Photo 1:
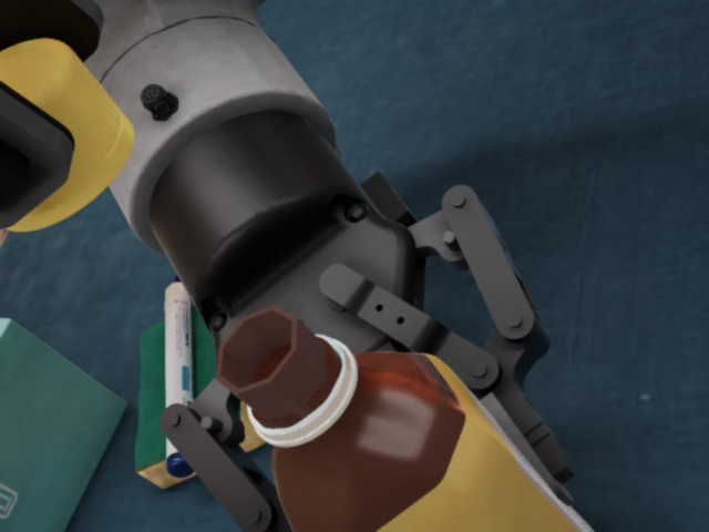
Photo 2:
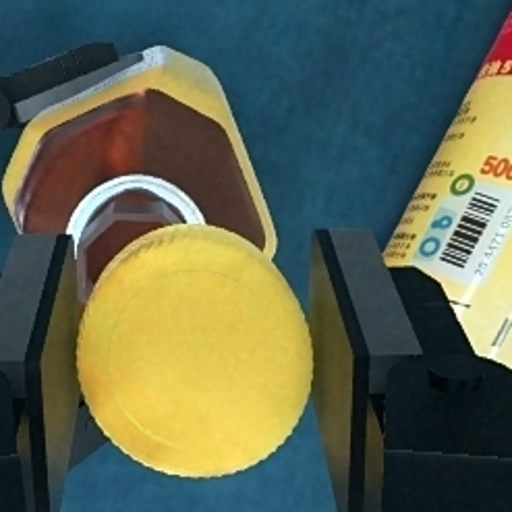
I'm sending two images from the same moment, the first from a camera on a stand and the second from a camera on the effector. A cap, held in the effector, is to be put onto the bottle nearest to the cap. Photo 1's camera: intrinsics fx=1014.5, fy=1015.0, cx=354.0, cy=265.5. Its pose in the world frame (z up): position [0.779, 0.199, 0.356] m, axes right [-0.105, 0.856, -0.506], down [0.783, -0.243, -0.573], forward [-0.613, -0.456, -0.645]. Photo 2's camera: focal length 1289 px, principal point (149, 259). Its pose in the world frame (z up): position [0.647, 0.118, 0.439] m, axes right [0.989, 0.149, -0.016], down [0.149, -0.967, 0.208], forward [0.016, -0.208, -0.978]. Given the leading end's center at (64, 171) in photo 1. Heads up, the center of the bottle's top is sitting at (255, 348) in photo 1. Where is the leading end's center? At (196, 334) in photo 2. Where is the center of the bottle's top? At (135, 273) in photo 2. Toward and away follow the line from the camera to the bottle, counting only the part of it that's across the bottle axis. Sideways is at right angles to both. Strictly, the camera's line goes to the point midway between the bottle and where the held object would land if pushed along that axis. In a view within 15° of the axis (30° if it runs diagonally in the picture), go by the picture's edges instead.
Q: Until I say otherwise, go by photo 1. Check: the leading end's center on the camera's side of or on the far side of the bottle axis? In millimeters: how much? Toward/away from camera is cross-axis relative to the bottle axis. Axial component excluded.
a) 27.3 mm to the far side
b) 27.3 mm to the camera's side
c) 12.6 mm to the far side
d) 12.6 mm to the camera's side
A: d
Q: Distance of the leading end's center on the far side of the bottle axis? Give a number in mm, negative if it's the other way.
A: -12.6
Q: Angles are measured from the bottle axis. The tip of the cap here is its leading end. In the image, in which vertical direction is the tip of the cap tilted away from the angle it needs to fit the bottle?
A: Down
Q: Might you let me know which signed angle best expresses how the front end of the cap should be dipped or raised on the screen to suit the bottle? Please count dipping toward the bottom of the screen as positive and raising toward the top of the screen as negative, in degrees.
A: -5.3°
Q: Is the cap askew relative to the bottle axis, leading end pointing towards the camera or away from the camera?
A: Away
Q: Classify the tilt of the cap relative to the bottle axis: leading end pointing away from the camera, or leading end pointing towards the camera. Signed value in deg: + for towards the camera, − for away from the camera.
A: -4.1
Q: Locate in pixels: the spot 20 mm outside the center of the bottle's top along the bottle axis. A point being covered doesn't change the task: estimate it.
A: (204, 301)
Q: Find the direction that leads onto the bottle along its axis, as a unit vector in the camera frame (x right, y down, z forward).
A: [0.51, 0.57, 0.64]
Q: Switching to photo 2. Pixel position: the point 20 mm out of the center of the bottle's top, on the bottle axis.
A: (132, 299)
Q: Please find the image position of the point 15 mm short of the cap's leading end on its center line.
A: (198, 352)
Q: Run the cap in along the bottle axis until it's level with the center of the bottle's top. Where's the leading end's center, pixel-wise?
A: (188, 232)
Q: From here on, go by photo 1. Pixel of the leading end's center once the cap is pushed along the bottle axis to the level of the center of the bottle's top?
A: (282, 371)
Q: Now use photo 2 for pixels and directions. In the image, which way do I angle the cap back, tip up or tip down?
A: Tip up
